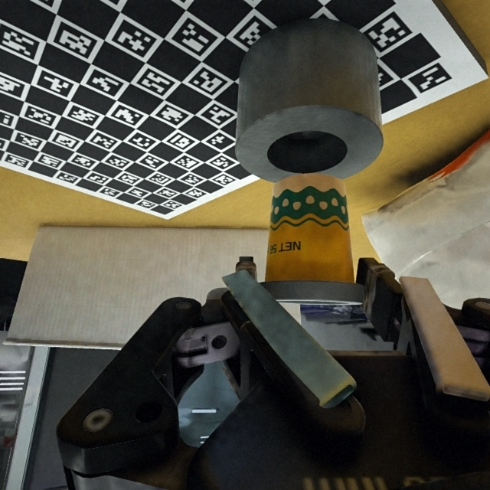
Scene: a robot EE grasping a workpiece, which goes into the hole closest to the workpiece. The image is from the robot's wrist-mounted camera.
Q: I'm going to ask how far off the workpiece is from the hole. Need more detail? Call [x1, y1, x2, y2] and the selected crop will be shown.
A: [150, 50, 450, 350]
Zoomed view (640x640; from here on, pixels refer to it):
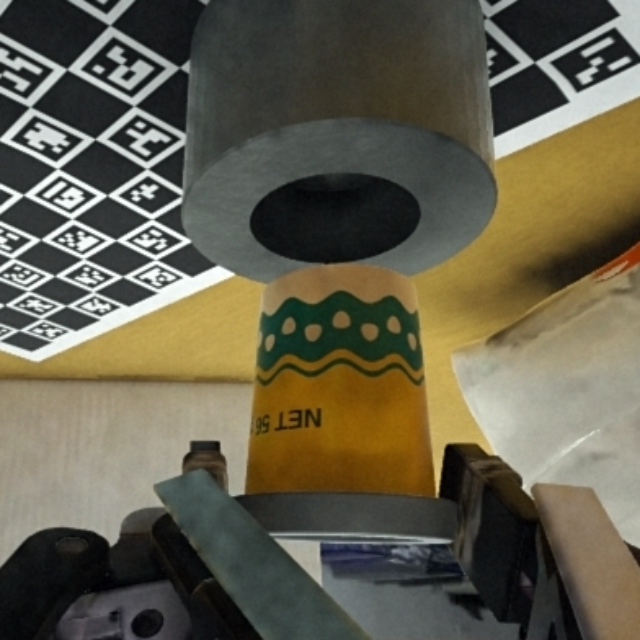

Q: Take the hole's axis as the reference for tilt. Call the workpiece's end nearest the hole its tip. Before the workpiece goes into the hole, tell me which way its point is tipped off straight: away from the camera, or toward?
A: Toward

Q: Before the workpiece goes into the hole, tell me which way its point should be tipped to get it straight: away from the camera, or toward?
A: Away

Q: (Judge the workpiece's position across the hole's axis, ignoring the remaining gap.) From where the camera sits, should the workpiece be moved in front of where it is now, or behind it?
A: in front
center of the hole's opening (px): (333, 223)
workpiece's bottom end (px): (337, 293)
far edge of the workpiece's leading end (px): (337, 318)
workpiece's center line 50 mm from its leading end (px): (338, 509)
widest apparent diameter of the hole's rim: 172 px
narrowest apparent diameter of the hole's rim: 90 px
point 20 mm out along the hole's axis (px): (334, 302)
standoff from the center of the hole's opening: 0.015 m
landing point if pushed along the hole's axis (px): (337, 236)
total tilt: 5 deg
